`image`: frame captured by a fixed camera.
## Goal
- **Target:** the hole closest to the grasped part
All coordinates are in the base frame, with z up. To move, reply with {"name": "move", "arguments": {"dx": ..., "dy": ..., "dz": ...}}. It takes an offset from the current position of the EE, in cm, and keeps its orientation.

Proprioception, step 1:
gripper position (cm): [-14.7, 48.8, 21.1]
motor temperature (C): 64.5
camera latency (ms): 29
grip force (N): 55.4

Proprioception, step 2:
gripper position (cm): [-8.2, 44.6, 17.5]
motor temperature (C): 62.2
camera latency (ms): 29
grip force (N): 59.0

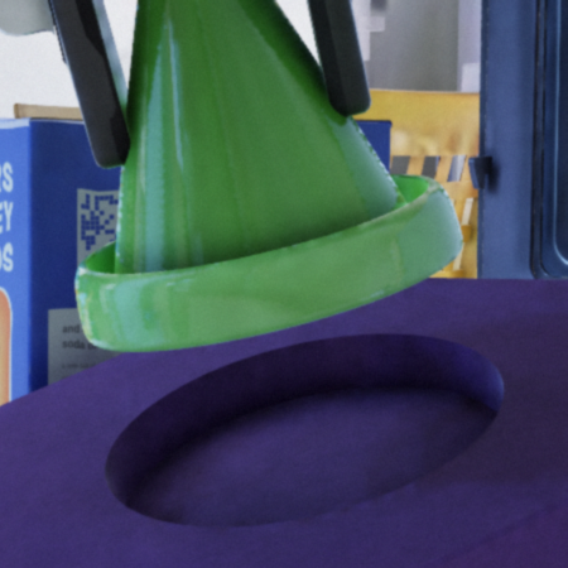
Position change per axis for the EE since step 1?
[6.5, -4.2, -3.6]
